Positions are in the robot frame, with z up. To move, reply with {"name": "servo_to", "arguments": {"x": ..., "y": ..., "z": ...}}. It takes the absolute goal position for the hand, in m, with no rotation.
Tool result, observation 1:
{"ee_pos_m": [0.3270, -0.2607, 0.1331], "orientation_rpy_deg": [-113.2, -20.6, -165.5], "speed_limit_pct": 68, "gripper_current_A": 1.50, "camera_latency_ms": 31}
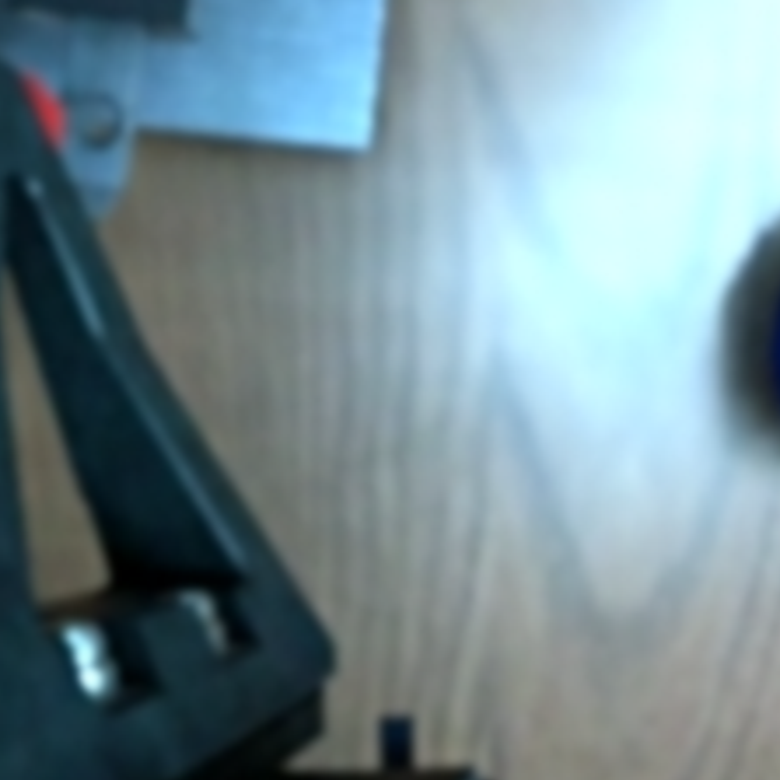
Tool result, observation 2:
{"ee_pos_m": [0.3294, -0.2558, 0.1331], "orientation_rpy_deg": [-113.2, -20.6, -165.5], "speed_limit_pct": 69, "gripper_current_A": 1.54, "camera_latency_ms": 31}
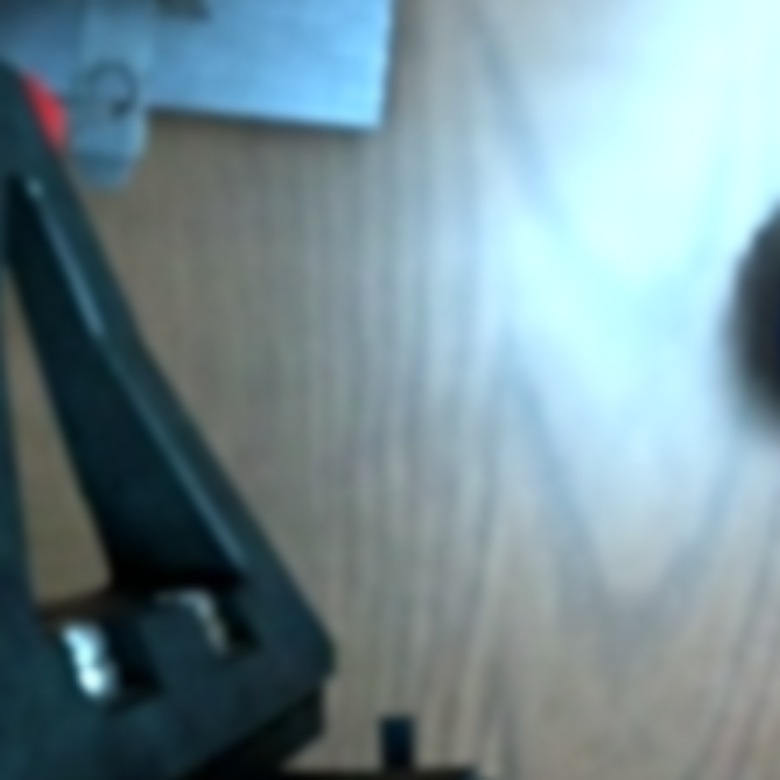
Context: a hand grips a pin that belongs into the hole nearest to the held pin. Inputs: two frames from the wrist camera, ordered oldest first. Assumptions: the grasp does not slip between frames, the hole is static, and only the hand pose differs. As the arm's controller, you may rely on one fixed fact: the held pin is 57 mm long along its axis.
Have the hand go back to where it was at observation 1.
{"name": "servo_to", "arguments": {"x": 0.3270, "y": -0.2607, "z": 0.1331}}

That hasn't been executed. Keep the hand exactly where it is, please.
{"name": "servo_to", "arguments": {"x": 0.3294, "y": -0.2558, "z": 0.1331}}
